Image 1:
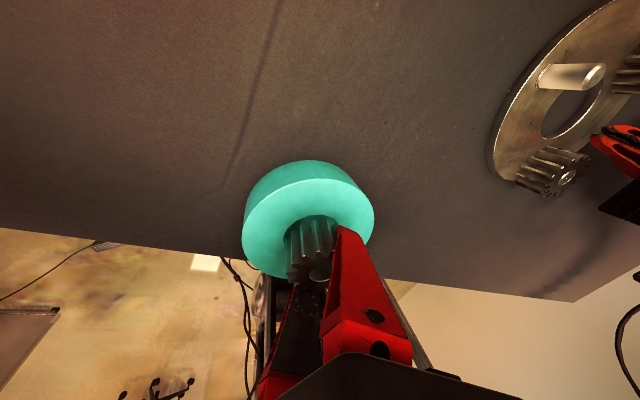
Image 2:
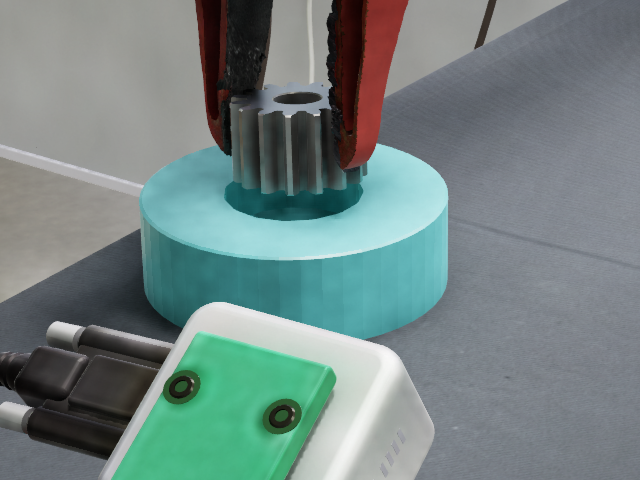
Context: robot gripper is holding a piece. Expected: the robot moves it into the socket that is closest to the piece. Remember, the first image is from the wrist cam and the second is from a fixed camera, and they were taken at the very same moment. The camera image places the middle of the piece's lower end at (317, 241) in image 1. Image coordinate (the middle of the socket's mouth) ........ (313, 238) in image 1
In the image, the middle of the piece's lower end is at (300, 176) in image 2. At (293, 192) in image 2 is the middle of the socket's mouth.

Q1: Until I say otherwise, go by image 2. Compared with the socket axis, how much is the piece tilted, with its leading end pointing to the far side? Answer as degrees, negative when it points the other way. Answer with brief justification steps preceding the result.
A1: If it were straight, the piece would be seen about 67° from end-on
It's seen about 73° from end-on
Its tail end leans 73 - 67 = 6° to the far side, so its leading end points to the near side
Answer: -6
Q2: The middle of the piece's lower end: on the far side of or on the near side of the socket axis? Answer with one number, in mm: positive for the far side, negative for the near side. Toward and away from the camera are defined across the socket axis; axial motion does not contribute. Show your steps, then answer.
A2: Image 2: leading end at (300, 176), socket at (293, 192)
Image 1: leading end at (317, 241), socket at (313, 238)
Let g be the gap along the axis, d the offset away from image 2's camera, and s the offset to the right in image 2
s ≈ 2.2 mm
In image 2 it looks 5.0 mm out along the axis: 0.92 g + 0.4 d = 5.0
In image 1 it looks 2.2 mm across the axis (right is positive): -1.0 d + 0.03 s = 2.2
Solving: g = 6.4 mm, d = -2.1 mm
Answer: -2.1
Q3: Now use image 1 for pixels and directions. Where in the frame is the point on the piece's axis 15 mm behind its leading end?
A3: (320, 259)
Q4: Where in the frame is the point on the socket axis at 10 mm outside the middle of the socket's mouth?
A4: (316, 248)
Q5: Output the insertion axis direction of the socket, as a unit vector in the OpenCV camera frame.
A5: [-0.24, -0.55, 0.80]
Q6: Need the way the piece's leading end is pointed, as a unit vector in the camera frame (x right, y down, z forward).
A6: [-0.13, -0.58, 0.81]
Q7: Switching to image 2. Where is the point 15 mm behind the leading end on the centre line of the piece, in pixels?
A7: (298, 130)
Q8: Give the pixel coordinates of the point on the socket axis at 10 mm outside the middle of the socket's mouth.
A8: (292, 163)
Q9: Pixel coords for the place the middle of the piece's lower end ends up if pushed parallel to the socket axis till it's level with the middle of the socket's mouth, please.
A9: (300, 194)
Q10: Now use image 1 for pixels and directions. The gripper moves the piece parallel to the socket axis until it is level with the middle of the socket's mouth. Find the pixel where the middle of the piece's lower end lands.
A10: (315, 235)
